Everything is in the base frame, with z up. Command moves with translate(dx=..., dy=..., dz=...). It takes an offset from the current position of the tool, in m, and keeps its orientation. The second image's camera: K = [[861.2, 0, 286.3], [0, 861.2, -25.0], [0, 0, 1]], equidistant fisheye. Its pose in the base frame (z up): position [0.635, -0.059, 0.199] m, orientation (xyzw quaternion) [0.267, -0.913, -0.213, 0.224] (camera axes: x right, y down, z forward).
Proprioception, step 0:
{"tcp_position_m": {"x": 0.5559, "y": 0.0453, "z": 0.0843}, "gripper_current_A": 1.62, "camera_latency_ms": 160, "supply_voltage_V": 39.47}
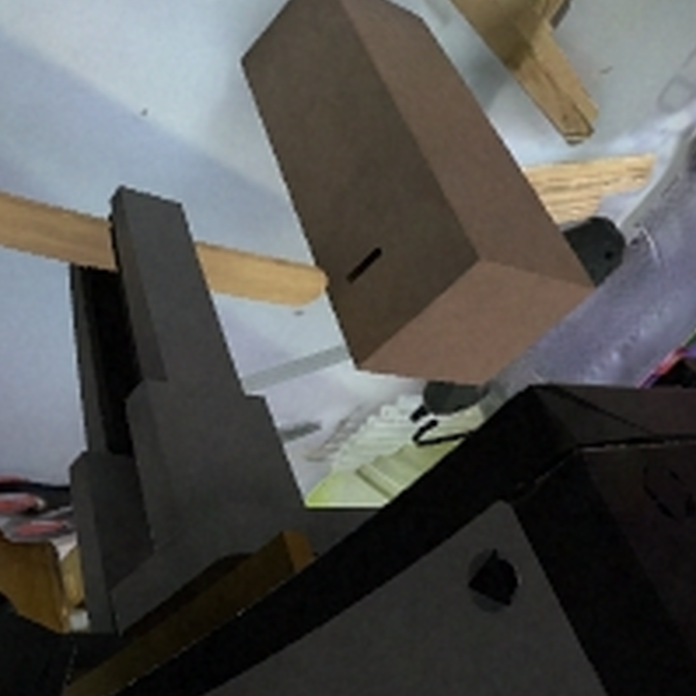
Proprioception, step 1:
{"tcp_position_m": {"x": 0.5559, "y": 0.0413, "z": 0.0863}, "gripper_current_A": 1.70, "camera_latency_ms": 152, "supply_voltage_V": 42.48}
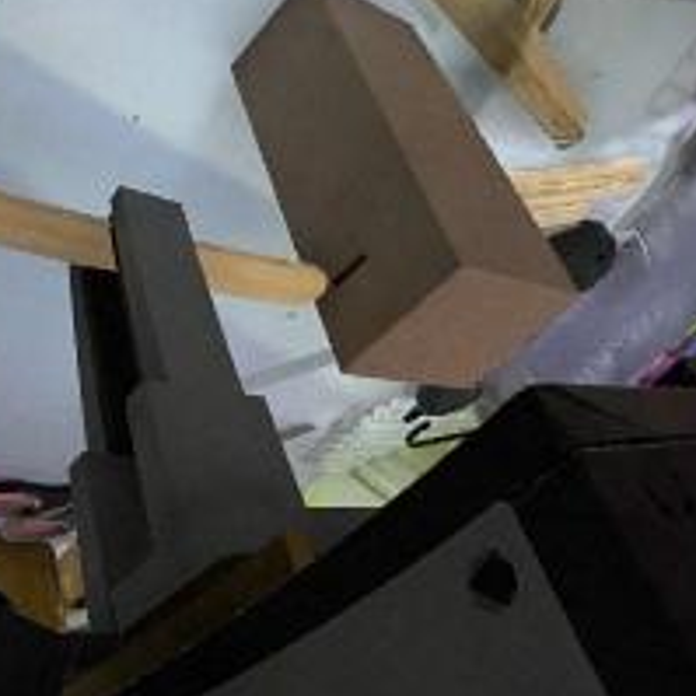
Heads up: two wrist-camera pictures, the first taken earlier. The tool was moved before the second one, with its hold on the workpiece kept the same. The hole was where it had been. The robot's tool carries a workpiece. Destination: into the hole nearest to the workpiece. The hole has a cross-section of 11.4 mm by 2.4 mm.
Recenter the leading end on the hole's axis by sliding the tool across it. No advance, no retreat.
translate(dx=0.0000, dy=-0.0067, dz=-0.0006)
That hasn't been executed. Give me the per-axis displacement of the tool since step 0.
{"x": 0.0000, "y": -0.0040, "z": 0.0020}
